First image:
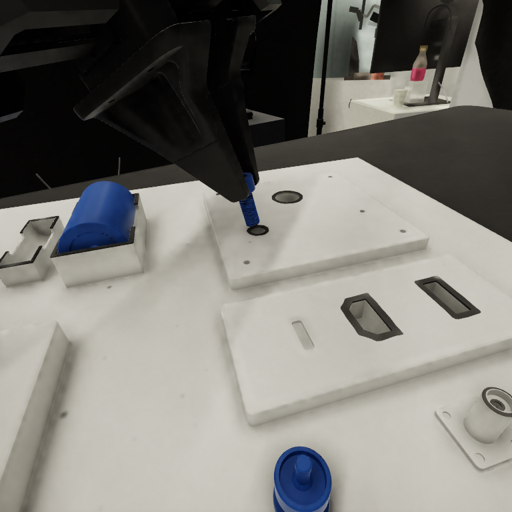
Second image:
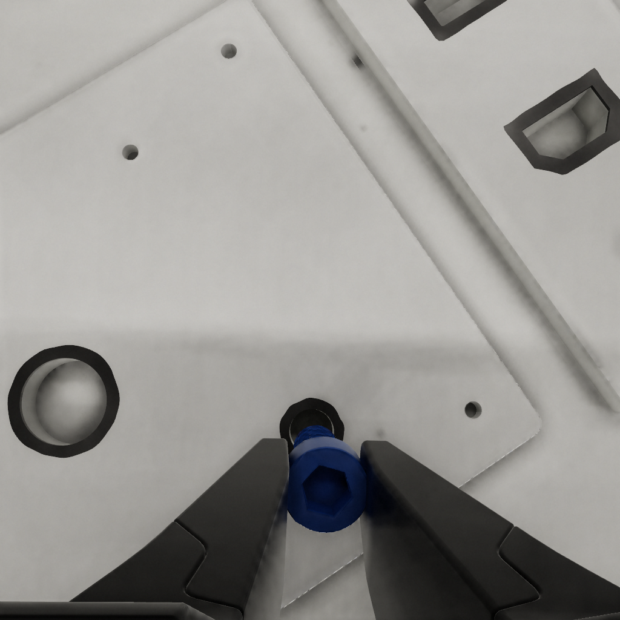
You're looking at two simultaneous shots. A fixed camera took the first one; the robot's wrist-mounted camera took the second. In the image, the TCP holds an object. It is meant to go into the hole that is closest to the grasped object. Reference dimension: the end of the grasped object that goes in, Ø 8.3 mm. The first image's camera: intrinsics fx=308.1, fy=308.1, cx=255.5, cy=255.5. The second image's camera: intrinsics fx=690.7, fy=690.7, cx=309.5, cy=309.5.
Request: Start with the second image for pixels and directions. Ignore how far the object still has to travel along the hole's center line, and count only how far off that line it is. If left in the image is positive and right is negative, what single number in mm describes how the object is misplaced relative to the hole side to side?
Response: -0.7 mm
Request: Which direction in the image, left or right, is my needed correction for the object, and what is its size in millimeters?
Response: Left, 0.7 mm
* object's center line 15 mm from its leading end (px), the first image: (246, 200)
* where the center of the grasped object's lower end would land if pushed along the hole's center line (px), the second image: (315, 444)
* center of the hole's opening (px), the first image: (257, 230)
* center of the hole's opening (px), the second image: (311, 431)
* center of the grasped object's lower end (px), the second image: (315, 446)
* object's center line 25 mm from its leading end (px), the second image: (326, 483)
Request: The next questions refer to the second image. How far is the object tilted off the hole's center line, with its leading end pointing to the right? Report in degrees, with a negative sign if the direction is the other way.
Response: -3
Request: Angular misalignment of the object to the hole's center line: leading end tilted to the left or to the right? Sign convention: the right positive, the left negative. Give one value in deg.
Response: -3
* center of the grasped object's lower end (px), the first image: (253, 223)
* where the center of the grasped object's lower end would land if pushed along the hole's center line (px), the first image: (253, 230)
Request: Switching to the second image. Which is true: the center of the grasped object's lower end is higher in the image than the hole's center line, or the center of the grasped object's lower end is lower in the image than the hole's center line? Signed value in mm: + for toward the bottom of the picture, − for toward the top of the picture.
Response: 2.5
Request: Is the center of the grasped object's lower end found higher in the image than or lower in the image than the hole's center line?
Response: lower
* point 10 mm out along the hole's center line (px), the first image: (257, 214)
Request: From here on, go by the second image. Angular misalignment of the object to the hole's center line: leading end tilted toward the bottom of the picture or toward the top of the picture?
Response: up
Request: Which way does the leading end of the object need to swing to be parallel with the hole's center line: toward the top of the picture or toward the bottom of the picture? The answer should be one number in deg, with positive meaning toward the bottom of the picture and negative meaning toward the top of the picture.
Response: 10
